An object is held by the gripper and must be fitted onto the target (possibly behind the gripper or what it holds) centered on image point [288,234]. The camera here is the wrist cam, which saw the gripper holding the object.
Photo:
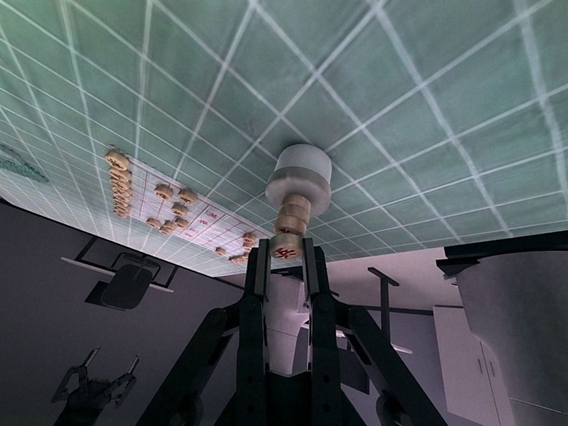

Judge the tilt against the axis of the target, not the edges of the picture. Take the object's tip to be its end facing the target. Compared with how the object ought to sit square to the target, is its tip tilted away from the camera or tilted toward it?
Away from the camera
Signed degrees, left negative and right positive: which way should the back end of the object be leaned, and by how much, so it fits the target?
-14°
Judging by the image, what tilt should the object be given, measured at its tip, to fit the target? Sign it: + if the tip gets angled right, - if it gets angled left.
14°
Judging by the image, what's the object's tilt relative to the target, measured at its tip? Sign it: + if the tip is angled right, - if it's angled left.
-14°
